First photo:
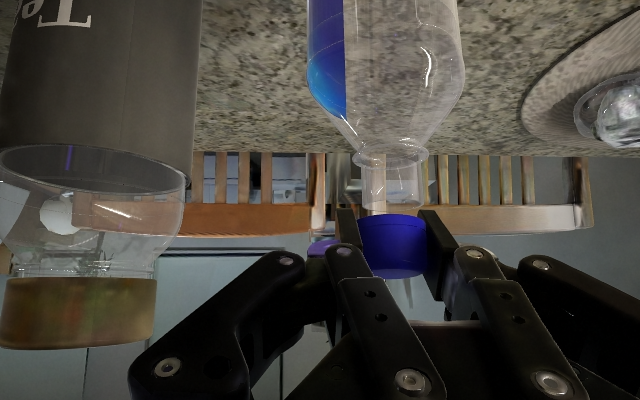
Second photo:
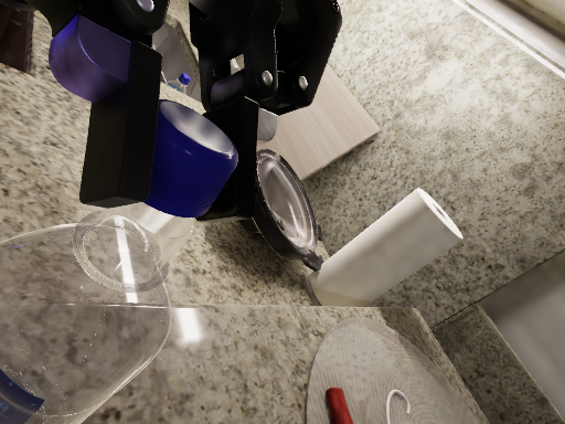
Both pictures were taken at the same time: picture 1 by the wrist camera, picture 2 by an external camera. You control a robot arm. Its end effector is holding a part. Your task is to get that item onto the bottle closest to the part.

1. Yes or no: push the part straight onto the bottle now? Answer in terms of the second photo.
No. Tilt the part's rear end 6 deg right and 4 deg closer to the camera, pivoting on its leading end. Move the part 4 mm right. Then guide it straight on.
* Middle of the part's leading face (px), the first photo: (387, 225)
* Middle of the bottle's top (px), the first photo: (392, 205)
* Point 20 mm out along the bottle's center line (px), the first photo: (395, 253)
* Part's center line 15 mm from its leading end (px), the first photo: (389, 261)
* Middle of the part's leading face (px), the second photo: (163, 182)
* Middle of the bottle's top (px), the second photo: (159, 209)
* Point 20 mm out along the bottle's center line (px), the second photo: (196, 164)
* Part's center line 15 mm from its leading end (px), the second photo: (188, 141)
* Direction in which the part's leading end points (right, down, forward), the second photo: [-0.59, 0.72, 0.37]
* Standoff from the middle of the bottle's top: 9 mm
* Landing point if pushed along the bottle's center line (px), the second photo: (147, 201)
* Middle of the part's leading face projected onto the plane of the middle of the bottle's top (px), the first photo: (386, 204)
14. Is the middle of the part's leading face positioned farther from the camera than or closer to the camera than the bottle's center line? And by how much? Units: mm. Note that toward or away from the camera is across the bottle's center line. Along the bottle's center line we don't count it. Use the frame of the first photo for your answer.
Closer, 3 mm
